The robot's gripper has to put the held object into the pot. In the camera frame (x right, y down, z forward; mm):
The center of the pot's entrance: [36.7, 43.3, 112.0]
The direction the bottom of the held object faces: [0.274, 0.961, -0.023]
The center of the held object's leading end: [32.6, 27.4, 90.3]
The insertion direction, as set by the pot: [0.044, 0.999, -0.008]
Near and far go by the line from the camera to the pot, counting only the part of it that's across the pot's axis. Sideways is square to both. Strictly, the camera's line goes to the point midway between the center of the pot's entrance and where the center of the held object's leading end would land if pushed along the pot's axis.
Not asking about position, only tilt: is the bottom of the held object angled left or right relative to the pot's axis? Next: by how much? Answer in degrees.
Right, 13°
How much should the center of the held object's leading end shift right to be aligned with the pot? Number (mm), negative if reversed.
-4
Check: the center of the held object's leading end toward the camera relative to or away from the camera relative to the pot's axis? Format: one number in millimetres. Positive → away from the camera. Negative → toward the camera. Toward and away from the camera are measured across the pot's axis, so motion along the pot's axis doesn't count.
-22
